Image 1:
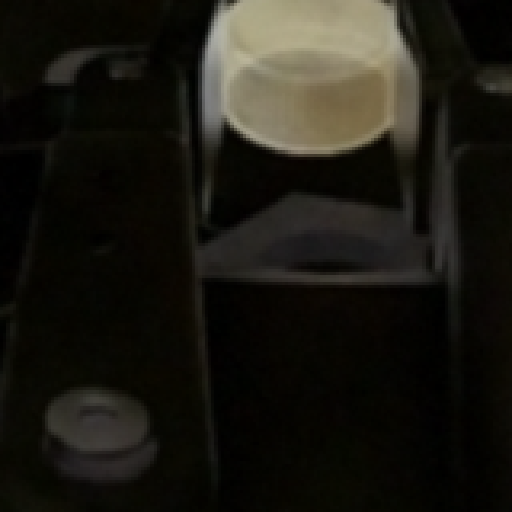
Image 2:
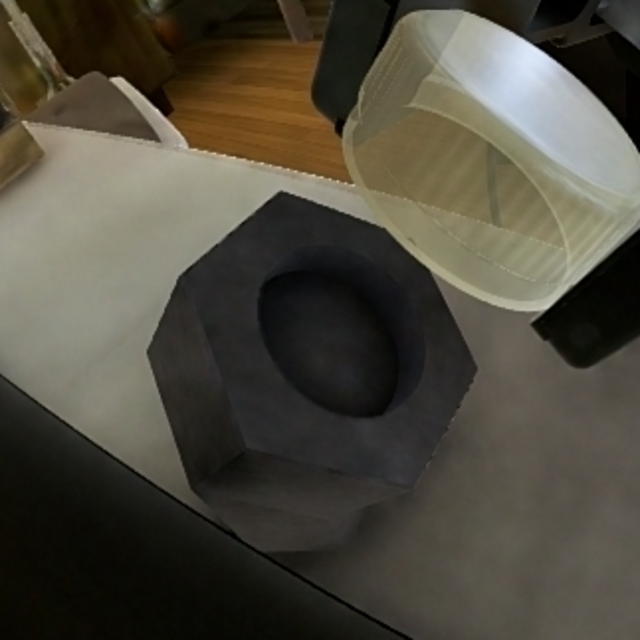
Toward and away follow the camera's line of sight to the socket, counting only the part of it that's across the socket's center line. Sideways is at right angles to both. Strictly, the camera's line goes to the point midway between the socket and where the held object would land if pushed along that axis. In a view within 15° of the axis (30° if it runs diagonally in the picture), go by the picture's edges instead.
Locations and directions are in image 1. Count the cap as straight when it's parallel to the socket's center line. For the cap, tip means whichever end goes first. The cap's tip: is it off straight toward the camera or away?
Away, by 2°.

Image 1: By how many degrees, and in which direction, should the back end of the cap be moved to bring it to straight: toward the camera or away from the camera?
2°, away from the camera

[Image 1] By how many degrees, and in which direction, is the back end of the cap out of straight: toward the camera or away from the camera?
2°, toward the camera

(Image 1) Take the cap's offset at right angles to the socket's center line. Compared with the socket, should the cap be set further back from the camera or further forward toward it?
Further forward

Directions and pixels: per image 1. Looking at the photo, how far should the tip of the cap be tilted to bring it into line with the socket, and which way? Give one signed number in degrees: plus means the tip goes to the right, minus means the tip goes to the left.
5°

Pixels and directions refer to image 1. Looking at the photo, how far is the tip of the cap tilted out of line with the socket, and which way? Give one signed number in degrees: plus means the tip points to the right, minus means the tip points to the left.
-5°

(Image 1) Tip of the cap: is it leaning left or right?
Left.
